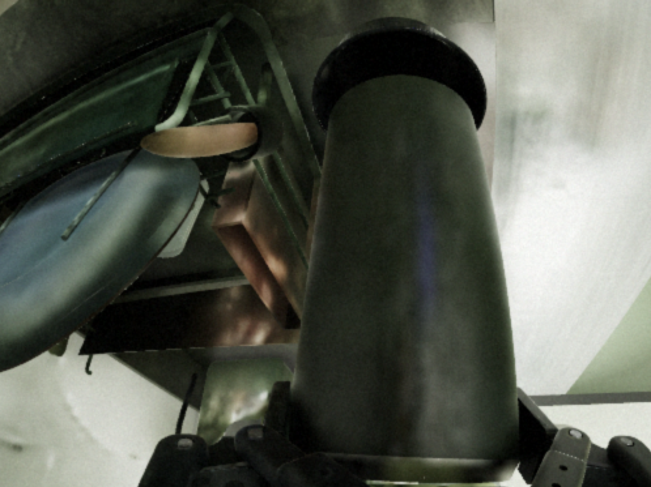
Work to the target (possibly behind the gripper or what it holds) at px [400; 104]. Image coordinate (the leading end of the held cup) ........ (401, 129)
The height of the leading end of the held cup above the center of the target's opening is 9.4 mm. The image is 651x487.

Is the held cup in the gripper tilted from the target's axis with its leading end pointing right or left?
right

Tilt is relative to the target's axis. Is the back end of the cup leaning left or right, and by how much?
Left, 2°

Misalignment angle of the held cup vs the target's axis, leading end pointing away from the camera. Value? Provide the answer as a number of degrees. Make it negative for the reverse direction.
-11

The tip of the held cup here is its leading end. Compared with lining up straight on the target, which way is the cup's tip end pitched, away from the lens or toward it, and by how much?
Toward the lens, 11°

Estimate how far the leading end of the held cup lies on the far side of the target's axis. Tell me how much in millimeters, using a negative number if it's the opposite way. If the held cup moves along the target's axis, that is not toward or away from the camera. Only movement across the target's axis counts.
9.0
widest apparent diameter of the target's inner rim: 166 px
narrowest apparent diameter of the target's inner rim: 133 px
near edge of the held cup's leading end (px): (394, 74)
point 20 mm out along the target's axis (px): (402, 126)
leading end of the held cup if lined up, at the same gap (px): (401, 114)
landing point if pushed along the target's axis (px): (400, 119)
